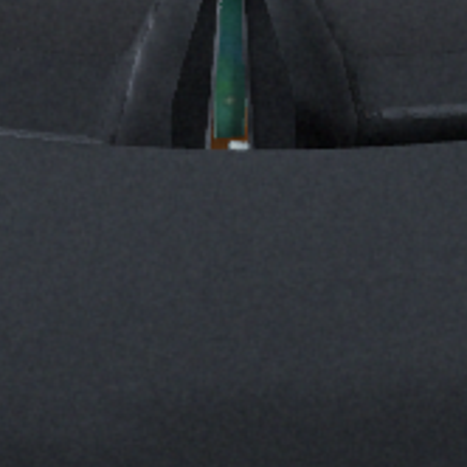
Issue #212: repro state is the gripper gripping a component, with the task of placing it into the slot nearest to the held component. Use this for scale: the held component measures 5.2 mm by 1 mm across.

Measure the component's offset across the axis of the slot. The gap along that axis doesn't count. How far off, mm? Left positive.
3 mm

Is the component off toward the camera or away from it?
away
